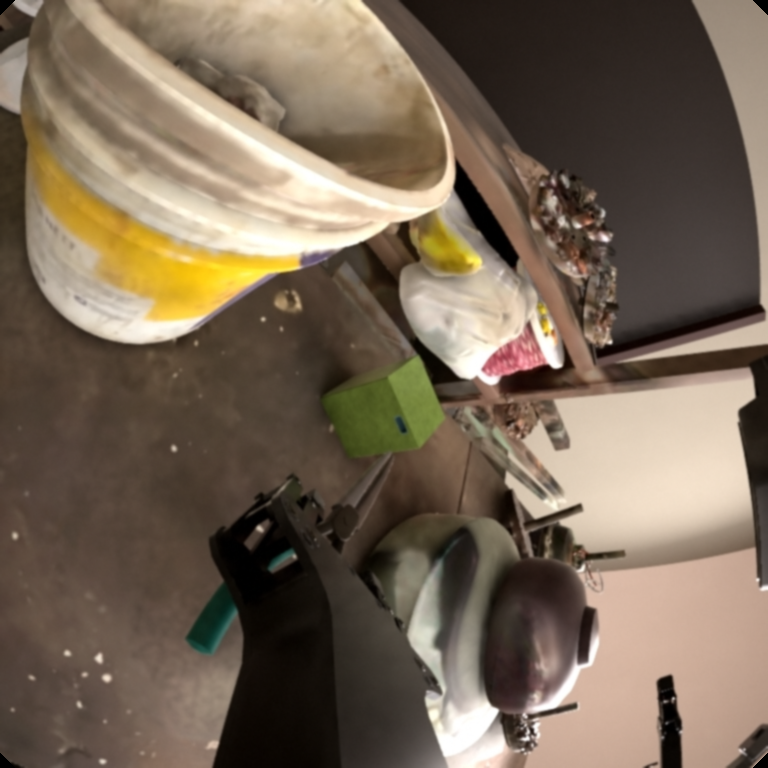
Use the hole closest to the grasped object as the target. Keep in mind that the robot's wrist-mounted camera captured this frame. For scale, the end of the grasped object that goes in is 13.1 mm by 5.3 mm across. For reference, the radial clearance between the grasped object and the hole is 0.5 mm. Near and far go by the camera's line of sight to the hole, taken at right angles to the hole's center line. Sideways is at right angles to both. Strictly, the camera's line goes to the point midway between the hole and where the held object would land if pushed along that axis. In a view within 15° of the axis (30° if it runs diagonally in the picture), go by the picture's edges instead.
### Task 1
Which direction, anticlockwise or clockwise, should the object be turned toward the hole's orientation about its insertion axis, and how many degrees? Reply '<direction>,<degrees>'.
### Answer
clockwise,9
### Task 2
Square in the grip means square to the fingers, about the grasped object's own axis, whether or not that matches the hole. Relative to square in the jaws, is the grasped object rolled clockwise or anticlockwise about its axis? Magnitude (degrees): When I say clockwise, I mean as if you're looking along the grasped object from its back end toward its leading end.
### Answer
clockwise, 1°
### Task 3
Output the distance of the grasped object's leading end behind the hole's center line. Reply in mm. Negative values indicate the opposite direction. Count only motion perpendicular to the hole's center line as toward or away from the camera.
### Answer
3
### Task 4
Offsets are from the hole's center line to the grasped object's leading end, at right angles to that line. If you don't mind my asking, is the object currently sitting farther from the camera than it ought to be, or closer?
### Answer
farther
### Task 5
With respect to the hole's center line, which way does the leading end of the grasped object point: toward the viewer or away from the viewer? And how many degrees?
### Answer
away, 14°
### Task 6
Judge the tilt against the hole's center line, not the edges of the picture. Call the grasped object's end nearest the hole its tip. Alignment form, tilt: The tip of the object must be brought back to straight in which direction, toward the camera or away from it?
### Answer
The tip must be brought back 14° toward the camera.
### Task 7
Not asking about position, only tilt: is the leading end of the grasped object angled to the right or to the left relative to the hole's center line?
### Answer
left
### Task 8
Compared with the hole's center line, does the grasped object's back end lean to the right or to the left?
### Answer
right
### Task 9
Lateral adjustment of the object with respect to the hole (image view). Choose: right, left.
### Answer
Left
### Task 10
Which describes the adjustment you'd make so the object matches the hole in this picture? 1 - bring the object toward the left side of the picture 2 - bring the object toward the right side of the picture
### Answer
1
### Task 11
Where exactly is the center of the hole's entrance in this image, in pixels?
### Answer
(401, 425)
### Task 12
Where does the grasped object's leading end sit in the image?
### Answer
(391, 454)
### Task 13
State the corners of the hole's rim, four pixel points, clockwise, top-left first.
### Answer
(394, 417), (400, 416), (407, 432), (401, 433)
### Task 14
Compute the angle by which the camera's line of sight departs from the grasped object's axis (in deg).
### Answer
32°
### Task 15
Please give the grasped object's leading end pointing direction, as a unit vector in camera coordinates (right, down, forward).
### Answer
[0.32, -0.27, 0.91]
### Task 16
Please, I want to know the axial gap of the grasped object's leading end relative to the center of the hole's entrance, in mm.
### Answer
27 mm
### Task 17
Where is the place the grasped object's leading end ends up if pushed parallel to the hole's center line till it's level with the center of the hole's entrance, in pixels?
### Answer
(408, 436)
